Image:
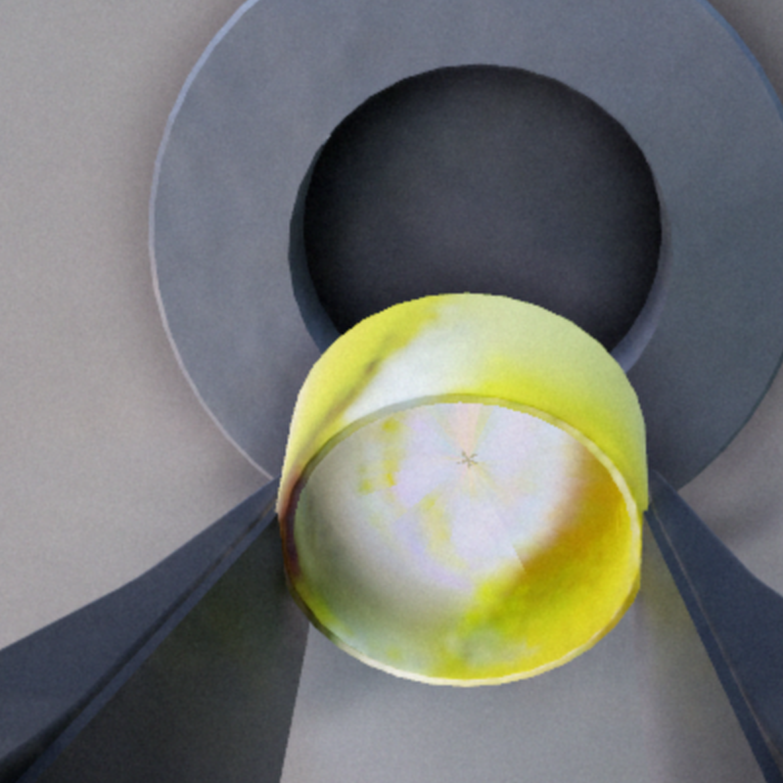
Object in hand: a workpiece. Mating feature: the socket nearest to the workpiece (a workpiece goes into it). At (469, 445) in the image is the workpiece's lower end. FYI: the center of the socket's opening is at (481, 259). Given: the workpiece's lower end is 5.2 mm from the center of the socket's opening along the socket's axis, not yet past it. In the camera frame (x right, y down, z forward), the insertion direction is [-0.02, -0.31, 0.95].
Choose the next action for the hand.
Swing the workpiece's tail end 11° to the near side, pivoting on its leading end. Move the workpiece 19.8 mm to the near side. Then slide it straight in.
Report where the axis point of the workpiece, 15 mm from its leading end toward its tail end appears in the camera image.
(464, 529)
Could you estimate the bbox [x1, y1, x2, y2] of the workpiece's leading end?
[293, 290, 644, 582]
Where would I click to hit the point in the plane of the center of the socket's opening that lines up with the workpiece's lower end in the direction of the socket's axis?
(470, 427)
